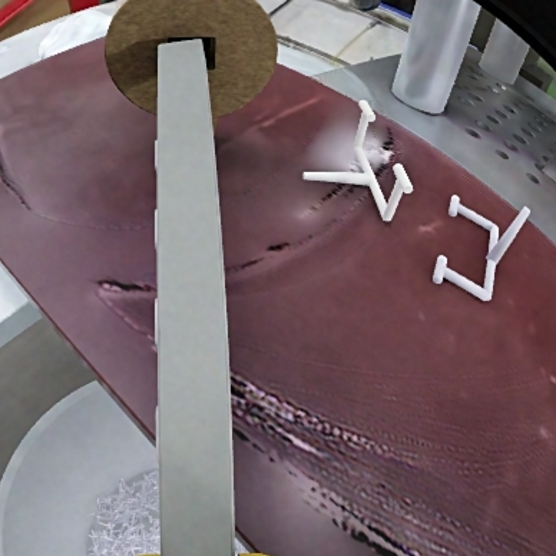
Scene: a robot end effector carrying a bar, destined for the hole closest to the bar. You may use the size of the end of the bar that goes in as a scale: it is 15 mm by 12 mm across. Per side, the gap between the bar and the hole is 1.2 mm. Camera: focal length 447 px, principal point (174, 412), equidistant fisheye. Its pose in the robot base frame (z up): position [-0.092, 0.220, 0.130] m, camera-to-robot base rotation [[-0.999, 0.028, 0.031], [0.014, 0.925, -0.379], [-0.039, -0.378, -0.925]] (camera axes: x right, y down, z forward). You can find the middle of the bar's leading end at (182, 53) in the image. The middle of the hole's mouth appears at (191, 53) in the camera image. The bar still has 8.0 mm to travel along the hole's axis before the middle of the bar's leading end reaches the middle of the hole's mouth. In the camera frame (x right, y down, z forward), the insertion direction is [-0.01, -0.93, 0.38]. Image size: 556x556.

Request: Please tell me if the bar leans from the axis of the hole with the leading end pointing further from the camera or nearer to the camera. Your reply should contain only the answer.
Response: nearer

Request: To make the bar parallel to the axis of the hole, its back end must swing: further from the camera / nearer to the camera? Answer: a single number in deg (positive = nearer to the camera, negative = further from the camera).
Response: 13

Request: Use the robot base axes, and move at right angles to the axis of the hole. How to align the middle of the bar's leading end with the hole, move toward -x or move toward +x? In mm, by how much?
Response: -x, 3 mm

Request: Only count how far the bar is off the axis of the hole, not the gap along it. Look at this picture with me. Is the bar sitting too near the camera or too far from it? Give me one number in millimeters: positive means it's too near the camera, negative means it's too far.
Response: +4 mm

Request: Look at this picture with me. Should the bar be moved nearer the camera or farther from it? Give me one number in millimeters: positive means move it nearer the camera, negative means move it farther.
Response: -4 mm

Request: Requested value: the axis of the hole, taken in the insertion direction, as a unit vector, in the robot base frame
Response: [0.00, -1.00, 0.00]

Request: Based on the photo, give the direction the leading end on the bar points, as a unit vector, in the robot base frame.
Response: [-0.01, -0.97, 0.22]

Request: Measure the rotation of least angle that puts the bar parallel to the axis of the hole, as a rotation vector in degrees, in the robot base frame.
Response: [13, 0, 0]

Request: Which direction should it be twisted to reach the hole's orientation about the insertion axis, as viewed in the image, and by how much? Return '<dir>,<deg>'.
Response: clockwise,8

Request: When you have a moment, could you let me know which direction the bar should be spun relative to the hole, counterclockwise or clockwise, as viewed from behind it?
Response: Clockwise

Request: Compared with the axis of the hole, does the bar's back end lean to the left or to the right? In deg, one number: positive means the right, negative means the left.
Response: -1

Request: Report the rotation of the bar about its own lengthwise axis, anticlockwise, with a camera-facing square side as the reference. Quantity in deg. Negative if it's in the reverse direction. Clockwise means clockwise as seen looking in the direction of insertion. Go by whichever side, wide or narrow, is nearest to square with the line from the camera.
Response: 7

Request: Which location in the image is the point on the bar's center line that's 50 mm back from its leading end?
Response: (187, 149)

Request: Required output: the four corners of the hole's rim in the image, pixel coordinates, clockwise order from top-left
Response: (166, 37), (215, 37), (215, 69), (168, 70)

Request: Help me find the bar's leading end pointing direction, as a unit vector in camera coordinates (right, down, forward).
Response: [-0.02, -0.99, 0.16]

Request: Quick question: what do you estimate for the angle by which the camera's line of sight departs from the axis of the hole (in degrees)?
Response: 22°

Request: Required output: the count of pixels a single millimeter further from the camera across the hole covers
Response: 2.3

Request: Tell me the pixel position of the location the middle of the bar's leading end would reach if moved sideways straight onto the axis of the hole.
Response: (192, 61)

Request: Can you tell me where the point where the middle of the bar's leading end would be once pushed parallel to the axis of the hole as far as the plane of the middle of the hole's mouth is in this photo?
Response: (181, 46)
